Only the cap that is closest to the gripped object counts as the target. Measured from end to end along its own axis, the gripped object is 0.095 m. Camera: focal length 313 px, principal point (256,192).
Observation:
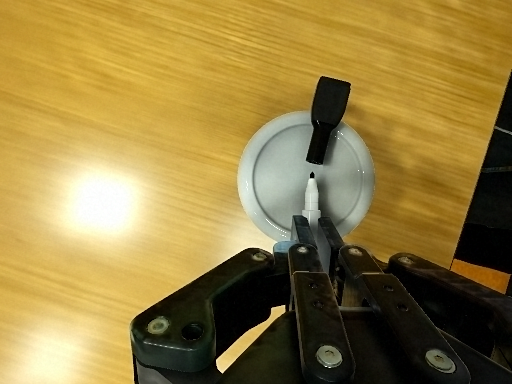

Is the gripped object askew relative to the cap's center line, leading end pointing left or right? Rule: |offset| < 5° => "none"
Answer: left

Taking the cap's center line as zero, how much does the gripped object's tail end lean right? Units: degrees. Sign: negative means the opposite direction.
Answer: 13

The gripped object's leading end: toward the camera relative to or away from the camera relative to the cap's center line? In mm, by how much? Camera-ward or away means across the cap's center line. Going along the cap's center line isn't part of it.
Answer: Can't tell exactly from this view: somewhere between 11.0 mm toward and 6.0 mm away. A closer look or another angle would help.

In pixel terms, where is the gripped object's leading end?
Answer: (312,171)

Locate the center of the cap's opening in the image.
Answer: (314,162)

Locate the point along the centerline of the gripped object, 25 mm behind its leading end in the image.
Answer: (311,217)

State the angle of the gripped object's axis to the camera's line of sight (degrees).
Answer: 84°

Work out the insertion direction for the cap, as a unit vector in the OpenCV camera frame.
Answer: [0.25, -0.97, 0.00]

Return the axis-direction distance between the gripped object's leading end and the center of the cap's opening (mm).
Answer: 5.3 mm

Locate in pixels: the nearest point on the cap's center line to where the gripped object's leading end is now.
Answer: (311,172)

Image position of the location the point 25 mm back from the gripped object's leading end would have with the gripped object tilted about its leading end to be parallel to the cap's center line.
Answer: (301,215)
